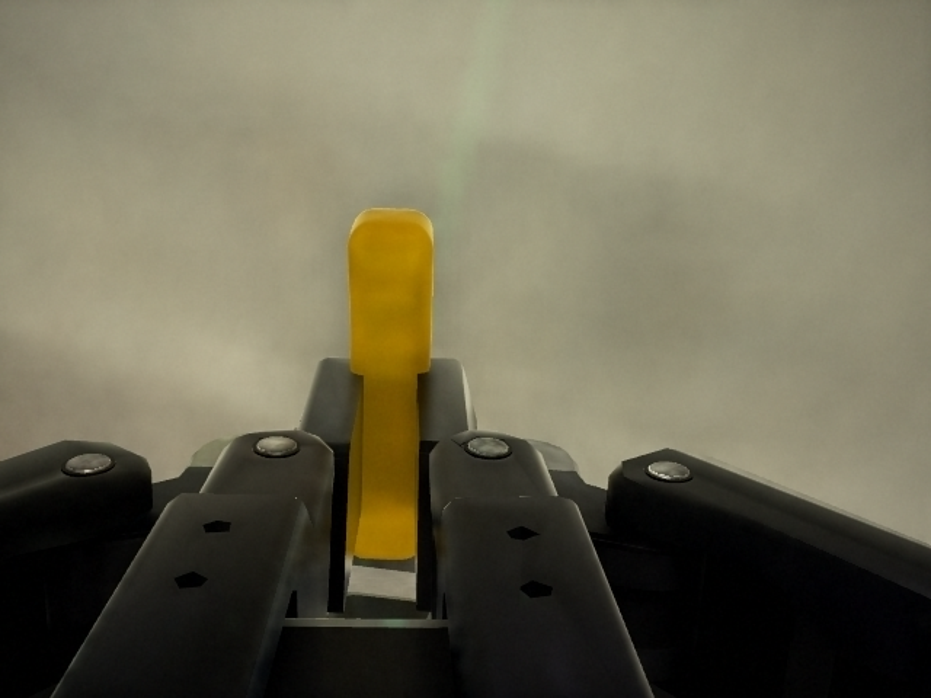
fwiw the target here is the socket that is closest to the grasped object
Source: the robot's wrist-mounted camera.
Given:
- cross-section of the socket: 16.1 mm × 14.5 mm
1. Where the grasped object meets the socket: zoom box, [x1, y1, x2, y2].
[170, 208, 660, 698]
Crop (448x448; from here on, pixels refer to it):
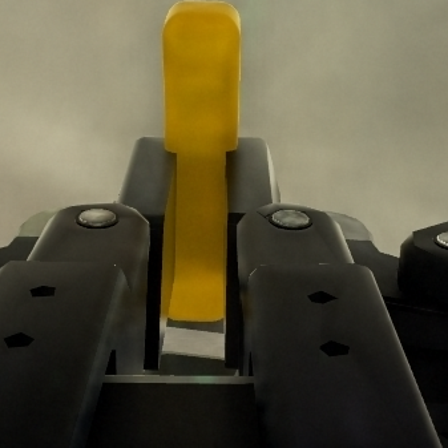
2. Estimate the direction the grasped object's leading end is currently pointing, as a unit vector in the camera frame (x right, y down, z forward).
[-0.04, 0.91, 0.40]
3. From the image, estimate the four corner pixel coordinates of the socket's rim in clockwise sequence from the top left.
(158,351), (241,362), (218,407), (127,395)
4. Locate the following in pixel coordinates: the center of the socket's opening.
(186,377)
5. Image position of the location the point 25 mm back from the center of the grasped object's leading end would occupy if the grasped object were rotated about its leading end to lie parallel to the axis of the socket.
(201,164)
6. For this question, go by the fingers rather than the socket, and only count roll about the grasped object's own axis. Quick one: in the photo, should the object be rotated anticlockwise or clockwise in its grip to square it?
It should be rotated anticlockwise in its grip.
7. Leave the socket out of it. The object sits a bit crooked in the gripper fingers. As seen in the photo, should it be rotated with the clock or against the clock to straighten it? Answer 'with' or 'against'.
against
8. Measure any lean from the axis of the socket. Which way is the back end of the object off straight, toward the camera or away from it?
Toward the camera, by 11°.
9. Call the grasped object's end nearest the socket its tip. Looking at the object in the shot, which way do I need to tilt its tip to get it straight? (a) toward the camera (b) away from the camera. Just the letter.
a
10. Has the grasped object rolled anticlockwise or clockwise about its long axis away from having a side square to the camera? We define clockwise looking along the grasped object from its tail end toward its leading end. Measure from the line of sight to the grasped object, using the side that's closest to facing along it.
clockwise
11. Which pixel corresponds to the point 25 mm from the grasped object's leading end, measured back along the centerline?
(199,174)
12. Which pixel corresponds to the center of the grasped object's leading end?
(197,307)
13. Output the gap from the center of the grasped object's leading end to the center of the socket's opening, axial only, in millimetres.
8.8
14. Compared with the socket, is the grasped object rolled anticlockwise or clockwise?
anticlockwise
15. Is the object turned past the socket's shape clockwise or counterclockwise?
counterclockwise
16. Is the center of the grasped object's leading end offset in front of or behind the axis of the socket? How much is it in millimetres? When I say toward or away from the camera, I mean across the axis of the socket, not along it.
7.9 mm behind
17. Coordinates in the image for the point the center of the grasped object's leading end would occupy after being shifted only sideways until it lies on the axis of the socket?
(187,327)
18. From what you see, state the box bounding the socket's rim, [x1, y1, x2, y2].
[127, 351, 241, 407]
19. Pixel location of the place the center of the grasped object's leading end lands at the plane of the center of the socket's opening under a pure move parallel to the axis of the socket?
(195,356)
